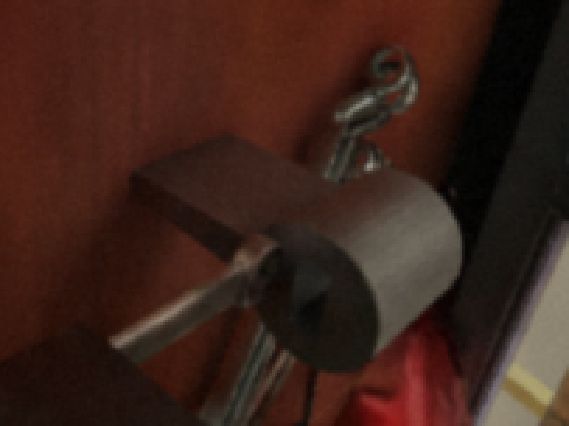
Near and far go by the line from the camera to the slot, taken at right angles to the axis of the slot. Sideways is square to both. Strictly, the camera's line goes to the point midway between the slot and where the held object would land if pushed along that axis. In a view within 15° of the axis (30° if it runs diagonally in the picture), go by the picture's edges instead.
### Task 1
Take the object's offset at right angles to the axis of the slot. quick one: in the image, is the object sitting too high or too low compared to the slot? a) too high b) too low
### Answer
a
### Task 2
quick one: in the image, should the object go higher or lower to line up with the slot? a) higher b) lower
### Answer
b
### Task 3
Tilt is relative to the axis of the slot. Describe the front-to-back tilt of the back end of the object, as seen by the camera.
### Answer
Leaning toward the camera
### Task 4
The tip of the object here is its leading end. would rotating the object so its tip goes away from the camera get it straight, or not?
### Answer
no
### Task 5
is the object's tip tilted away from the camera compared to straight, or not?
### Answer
yes
